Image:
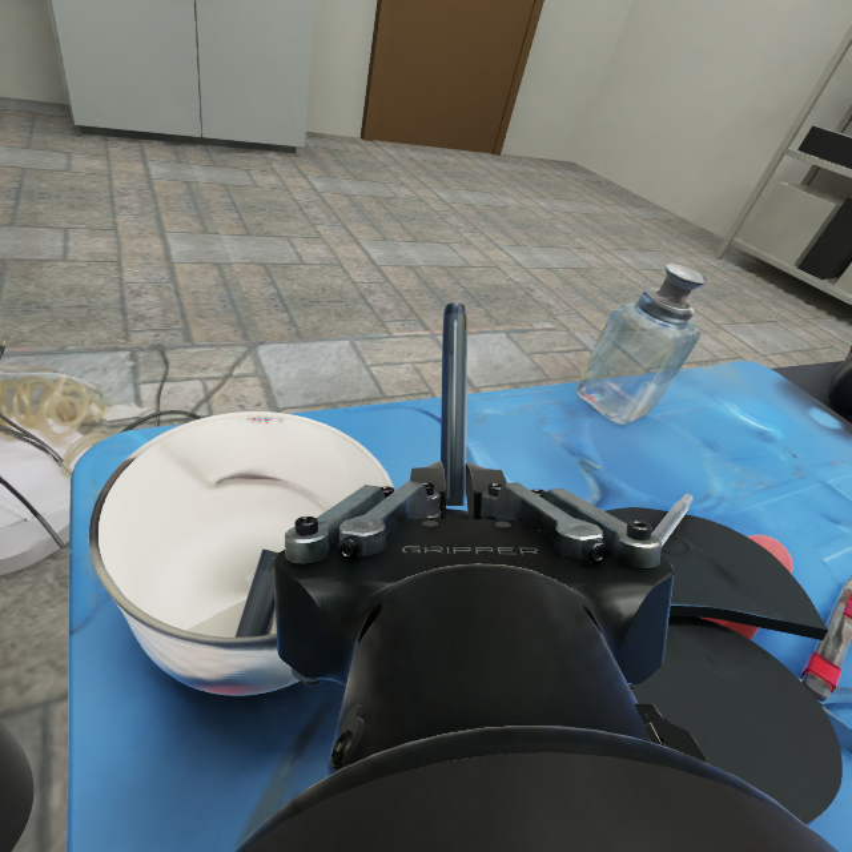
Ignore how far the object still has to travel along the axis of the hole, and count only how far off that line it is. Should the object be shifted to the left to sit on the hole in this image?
No
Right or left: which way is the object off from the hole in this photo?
It's off to the left.
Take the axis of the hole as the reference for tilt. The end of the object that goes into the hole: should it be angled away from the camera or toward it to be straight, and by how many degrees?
Away from the camera, 18°
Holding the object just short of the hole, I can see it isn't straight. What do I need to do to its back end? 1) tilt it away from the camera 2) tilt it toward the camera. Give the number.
2
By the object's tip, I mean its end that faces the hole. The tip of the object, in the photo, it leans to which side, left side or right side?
right
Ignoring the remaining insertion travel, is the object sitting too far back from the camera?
Yes.
